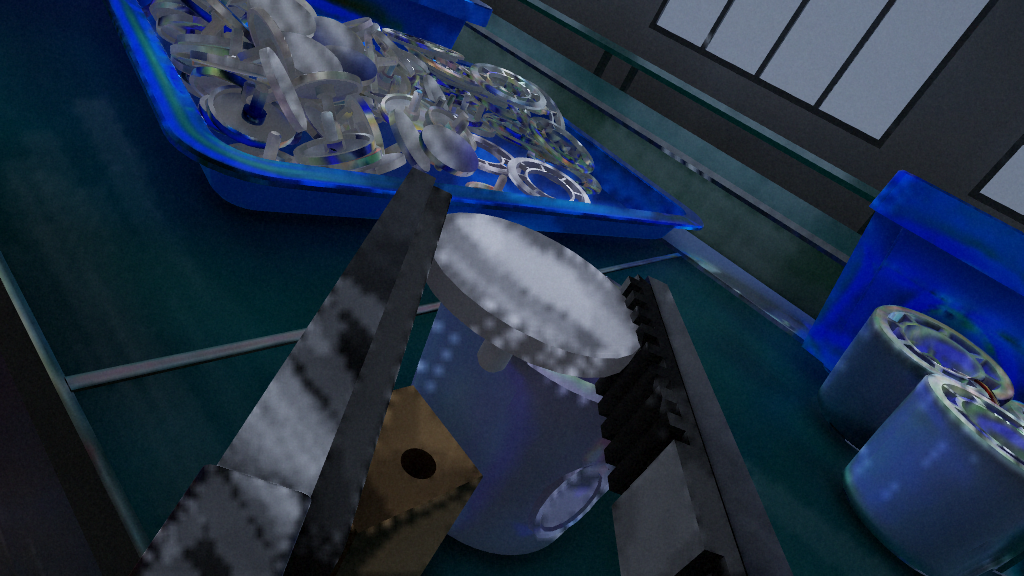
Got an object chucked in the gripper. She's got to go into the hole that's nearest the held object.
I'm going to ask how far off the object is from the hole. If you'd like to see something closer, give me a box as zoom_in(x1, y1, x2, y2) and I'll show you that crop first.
zoom_in(300, 166, 710, 576)
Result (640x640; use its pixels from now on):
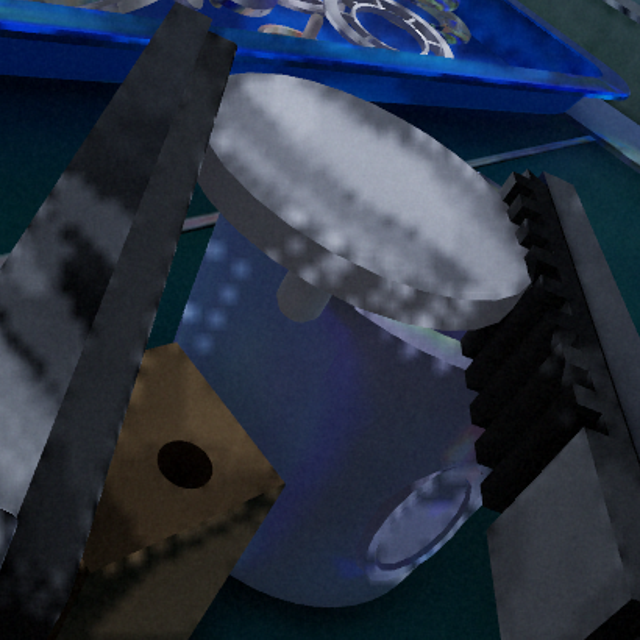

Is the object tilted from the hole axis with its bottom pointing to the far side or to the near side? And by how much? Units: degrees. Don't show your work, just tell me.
2° to the near side

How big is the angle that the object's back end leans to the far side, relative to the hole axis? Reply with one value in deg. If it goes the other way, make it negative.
2

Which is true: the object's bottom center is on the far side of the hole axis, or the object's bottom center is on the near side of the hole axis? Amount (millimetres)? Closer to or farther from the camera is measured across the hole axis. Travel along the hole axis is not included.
3.1 mm to the near side

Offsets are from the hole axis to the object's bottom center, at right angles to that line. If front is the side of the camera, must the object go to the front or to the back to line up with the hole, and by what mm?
To the back, 3.1 mm.
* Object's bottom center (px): (294,310)
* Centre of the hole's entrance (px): (185,464)
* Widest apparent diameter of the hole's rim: 58 px
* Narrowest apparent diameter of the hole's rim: 44 px
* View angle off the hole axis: 44°
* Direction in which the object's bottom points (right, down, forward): [-0.44, 0.80, 0.42]
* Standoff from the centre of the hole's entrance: 27.2 mm
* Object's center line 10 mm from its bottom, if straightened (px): (339,229)
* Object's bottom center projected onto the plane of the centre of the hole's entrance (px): (191,492)
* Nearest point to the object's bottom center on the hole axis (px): (283,283)
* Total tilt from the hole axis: 2°
